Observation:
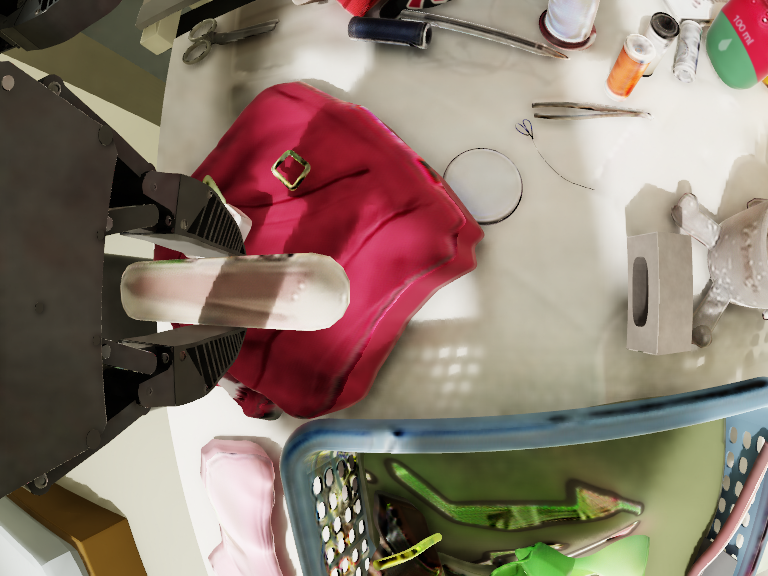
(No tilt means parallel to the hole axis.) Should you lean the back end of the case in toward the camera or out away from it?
toward
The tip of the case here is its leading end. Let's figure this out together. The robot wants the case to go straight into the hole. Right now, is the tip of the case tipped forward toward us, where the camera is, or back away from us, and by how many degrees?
Forward toward us, 19.9 degrees.
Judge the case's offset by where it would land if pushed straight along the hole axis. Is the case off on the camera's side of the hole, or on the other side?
the other side
